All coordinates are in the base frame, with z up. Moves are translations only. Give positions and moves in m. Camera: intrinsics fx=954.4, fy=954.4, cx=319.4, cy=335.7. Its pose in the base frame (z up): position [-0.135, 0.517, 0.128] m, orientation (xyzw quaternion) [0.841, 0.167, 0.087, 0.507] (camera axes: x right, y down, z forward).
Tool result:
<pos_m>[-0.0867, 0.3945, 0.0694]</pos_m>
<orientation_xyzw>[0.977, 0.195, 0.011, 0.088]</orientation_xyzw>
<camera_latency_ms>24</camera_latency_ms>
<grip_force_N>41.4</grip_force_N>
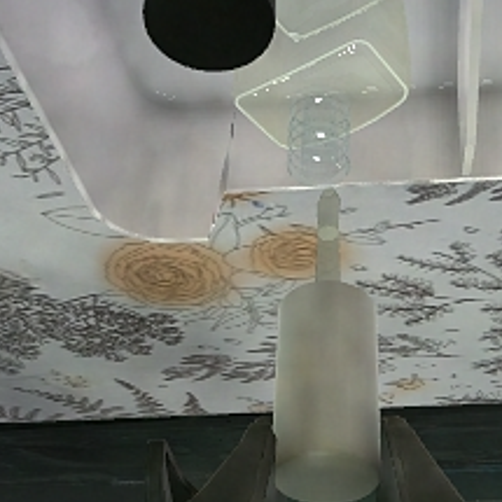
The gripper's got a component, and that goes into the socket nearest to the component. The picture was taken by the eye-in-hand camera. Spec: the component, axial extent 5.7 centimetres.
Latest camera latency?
24 ms
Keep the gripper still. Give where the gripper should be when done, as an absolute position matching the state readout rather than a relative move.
[-0.0867, 0.3945, 0.0694]
